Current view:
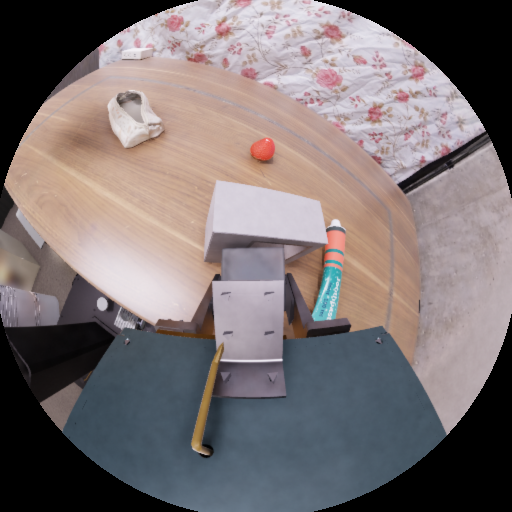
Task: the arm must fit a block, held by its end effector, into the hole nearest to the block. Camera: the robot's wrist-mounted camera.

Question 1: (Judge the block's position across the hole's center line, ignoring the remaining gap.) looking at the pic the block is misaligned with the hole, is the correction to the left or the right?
to the right

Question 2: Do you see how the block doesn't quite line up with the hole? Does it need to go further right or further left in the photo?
It needs to go further right.

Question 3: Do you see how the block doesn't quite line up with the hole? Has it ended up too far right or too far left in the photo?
It's ended up too far left.
